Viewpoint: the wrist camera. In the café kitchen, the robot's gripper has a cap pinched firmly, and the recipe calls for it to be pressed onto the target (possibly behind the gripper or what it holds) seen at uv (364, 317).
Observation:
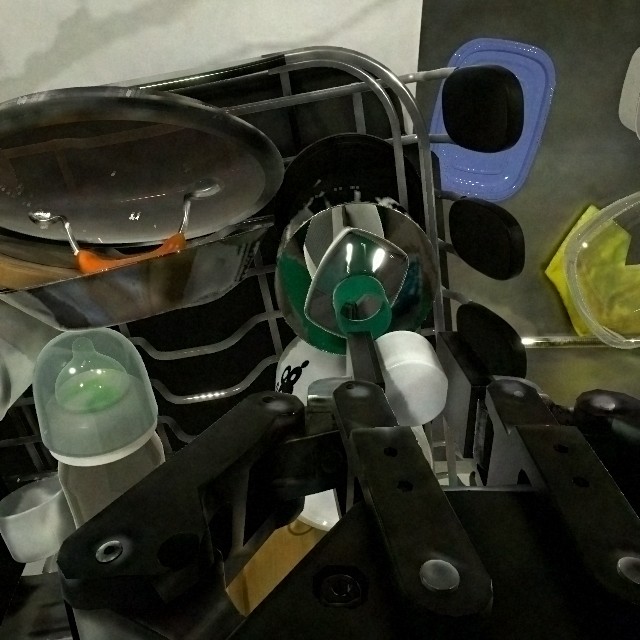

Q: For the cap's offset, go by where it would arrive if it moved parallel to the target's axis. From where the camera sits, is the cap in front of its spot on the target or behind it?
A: behind

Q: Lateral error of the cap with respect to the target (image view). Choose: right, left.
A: Right

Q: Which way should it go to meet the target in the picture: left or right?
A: Left
